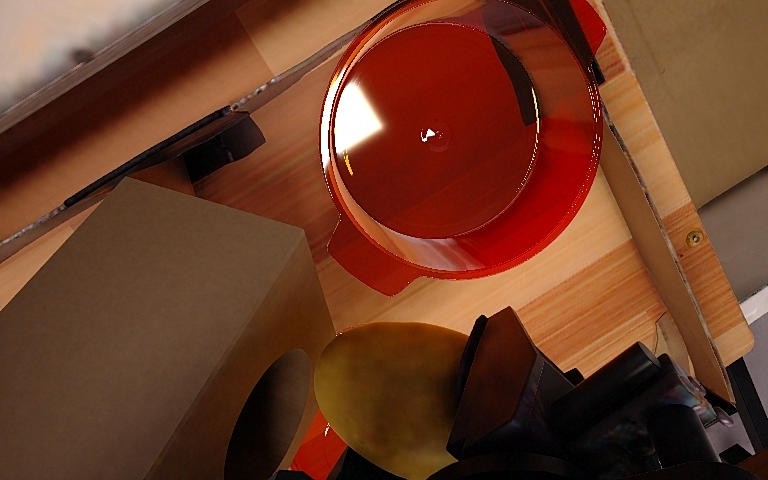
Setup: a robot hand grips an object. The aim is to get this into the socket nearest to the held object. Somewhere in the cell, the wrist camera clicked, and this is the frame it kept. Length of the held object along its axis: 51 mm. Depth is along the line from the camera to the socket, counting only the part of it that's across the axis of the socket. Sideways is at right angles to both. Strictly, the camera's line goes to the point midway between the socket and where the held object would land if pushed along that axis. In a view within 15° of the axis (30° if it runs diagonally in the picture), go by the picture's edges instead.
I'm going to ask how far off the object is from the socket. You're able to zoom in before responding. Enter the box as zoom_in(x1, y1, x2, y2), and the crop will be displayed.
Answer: zoom_in(120, 100, 500, 480)
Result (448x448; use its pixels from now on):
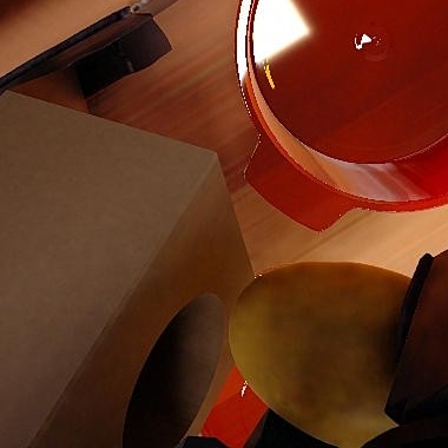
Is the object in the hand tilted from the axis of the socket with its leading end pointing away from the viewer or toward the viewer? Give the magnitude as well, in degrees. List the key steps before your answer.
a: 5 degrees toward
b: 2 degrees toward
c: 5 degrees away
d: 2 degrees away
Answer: If it were straight, the object would be seen about 70° from end-on
It's seen about 75° from end-on
Its tail end leans 75 - 70 = 5° away from the viewer, so its leading end points toward the viewer
Answer: a
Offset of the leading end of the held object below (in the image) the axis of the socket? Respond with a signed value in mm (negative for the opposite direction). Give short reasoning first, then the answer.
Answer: Leading end at (234, 309), socket at (179, 381)
Gap along the axis ≈ 5.4 mm
Pushed straight in, it lands at (210, 300)
Its miss has a component of 86.4 px toward the top of the picture
Scale that way ≈ 5.39 px/mm
Offset = 86.4 / 5.39 = 16.0 mm
Answer: -16.0
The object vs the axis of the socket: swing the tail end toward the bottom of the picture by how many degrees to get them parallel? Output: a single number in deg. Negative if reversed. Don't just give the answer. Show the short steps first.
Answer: Leading end at (234, 309)
30 mm back along its center line: (382, 362)
If it were straight, that would be at (380, 364)
The difference has a component of 3.8 px toward the top of the picture
At about 5.62 px/mm, that's 3.8 / 5.62 = 0.7 mm
Its tail end leans asin(0.7 / 30) = 1° that way, so its leading end points toward the bottom of the picture
Answer: 1
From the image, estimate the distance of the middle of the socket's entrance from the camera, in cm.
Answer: 13.8 cm
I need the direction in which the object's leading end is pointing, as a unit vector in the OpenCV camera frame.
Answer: [-0.94, -0.27, 0.22]
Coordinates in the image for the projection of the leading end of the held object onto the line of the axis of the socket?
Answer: (203, 391)
